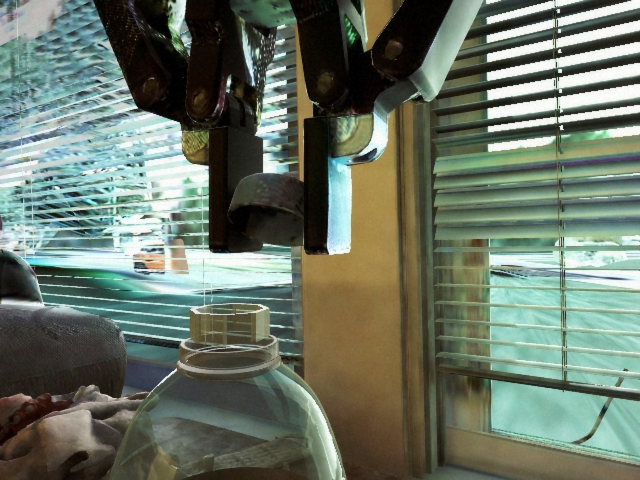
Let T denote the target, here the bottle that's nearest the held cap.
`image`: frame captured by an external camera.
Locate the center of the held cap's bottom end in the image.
[272, 226]

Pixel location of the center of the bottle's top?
[229, 308]

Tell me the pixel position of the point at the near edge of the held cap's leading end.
[279, 206]

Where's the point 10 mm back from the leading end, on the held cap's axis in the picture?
[279, 197]

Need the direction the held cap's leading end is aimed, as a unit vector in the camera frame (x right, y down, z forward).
[-0.17, 0.89, -0.42]

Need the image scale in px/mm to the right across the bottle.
3.7

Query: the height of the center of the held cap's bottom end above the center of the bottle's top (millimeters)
22.5

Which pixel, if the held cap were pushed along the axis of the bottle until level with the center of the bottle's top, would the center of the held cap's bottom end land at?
[272, 304]

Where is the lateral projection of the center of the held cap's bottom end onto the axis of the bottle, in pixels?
[229, 226]

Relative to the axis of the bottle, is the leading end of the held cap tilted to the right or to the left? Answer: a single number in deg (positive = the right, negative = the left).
-14

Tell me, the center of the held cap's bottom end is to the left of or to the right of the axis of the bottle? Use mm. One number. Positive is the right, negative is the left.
+12.0

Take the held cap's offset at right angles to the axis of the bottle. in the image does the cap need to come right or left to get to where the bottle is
left

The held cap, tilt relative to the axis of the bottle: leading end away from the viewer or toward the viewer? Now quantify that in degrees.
24 degrees toward

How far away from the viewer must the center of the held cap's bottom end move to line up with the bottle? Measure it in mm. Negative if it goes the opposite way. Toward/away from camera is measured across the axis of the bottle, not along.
-6.0

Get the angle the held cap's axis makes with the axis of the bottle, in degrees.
27
